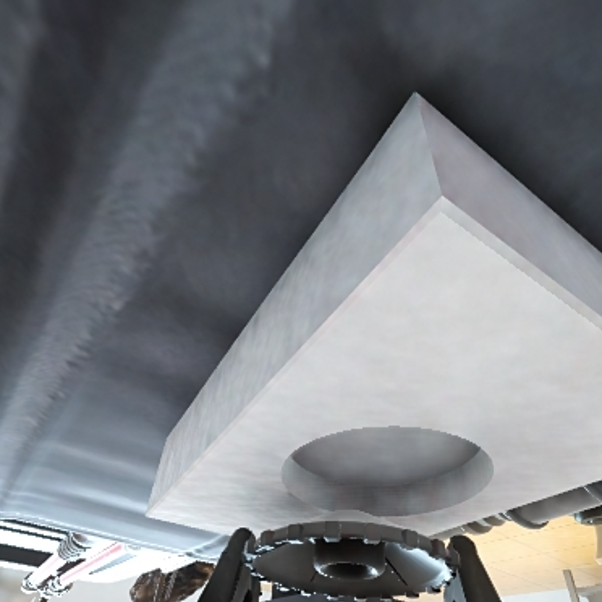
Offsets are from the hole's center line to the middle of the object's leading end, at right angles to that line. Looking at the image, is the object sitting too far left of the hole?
Yes
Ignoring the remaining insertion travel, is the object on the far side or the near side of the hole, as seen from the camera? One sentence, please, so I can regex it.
It is on the far side.
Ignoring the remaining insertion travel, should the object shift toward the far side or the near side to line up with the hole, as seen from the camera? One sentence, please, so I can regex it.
It should shift toward the near side.
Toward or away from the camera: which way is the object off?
Away from the camera
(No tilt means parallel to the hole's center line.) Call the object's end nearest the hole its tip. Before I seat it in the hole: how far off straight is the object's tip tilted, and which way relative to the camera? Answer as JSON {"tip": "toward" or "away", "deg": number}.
{"tip": "away", "deg": 2}
